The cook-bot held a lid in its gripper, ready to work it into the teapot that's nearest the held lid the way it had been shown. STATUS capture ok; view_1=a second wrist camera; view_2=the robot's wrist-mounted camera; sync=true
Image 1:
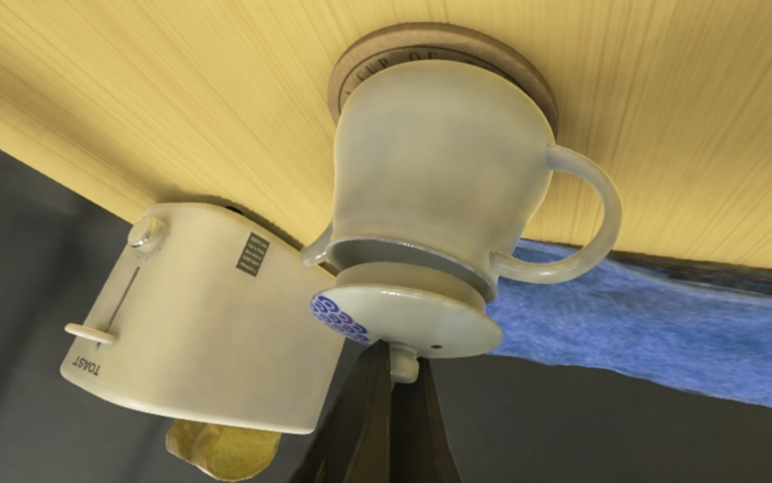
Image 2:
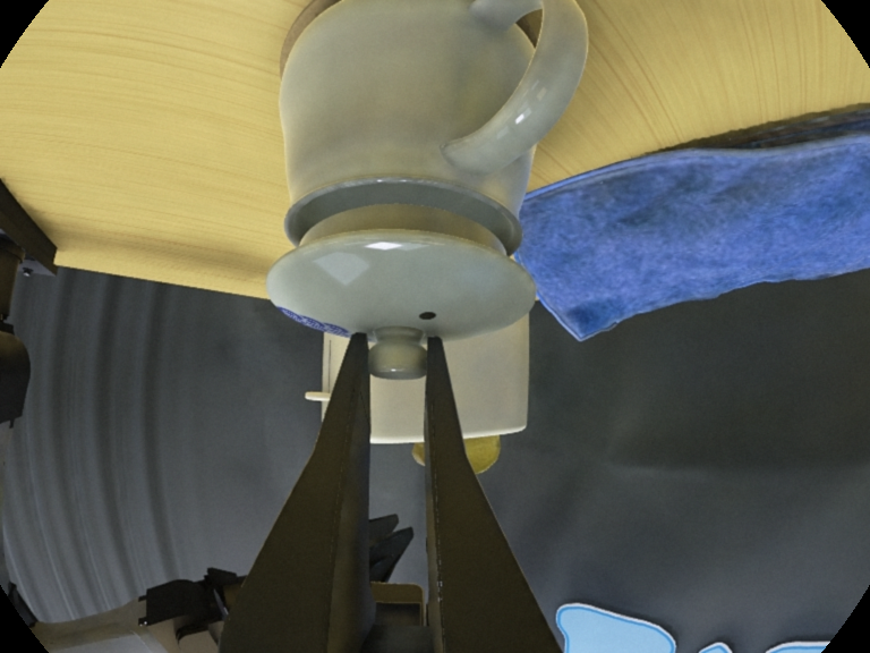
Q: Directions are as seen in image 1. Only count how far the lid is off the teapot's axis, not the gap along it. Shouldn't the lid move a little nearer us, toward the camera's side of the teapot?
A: No

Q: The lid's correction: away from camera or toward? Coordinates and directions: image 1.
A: Away from the camera.

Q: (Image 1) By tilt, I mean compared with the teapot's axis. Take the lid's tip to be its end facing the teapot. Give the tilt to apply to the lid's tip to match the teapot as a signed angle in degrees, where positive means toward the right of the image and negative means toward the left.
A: +5°

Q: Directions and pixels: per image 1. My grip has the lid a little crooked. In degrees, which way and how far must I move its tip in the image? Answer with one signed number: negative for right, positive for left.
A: -5°

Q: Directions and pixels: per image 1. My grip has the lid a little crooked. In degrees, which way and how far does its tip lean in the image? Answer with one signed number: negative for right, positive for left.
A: 5°

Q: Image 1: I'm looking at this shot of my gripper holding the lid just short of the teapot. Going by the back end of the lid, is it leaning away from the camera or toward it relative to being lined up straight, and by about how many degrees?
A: Toward the camera, 7°

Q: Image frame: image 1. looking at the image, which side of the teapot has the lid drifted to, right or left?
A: right
